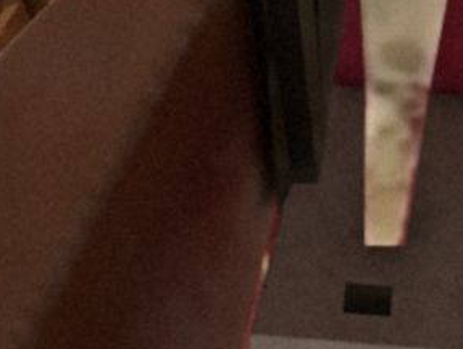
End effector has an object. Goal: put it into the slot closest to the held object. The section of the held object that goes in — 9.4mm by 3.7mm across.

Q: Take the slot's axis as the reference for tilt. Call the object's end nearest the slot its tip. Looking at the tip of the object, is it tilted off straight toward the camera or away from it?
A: Away
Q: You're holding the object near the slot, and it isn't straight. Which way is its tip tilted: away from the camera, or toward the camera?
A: away
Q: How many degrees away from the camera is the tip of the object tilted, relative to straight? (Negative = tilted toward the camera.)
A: 8.2°
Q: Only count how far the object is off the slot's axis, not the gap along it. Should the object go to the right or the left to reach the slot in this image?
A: The left
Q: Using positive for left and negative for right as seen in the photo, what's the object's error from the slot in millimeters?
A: -2.5 mm
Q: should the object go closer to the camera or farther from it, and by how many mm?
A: closer to the camera, 2.8 mm
